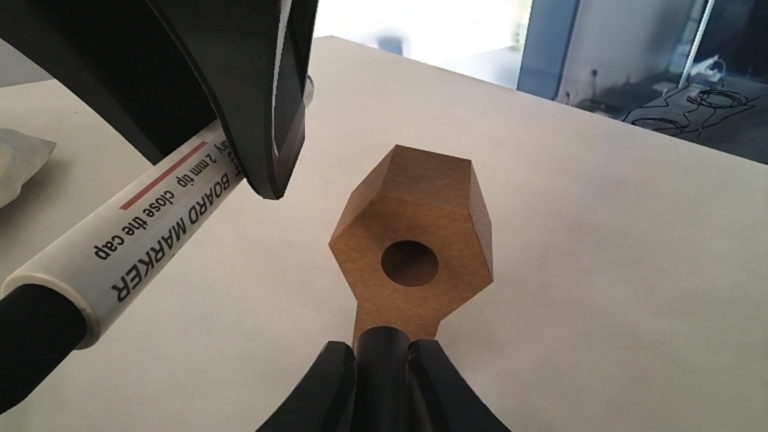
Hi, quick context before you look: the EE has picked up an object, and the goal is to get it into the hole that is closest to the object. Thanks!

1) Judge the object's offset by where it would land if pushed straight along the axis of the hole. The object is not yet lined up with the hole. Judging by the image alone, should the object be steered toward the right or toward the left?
Toward the right

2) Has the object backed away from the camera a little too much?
Yes

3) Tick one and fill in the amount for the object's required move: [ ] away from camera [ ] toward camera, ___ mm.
Toward camera, 9 mm

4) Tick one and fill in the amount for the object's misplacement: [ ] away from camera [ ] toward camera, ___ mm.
Away from camera, 9 mm

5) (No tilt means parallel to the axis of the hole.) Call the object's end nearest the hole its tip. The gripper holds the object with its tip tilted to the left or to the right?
The tip is tilted to the left.

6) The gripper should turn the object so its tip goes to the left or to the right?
So the tip goes to the right.

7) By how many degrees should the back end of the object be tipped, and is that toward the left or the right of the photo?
9°, toward the left.
